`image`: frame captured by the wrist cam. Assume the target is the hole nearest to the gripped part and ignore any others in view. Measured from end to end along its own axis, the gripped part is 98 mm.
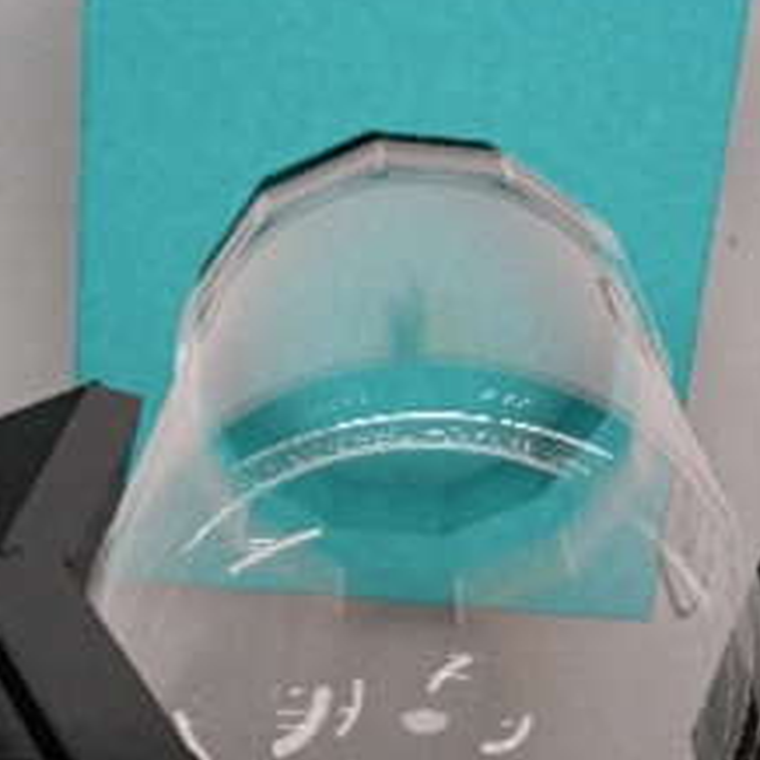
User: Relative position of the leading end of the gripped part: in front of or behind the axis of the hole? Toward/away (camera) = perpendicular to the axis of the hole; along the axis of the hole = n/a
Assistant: in front
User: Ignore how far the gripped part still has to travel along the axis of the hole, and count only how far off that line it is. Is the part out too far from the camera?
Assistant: No
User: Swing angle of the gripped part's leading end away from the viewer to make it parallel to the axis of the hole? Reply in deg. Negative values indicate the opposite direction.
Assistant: 0
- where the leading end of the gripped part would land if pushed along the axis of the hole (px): x=420, y=325
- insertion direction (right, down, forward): [-0.01, -0.31, 0.95]
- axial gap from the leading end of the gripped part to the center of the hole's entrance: 23.3 mm
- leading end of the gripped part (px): x=420, y=370
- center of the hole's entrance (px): x=407, y=343
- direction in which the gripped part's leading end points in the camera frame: [-0.02, -0.31, 0.95]
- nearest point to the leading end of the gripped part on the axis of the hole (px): x=406, y=390
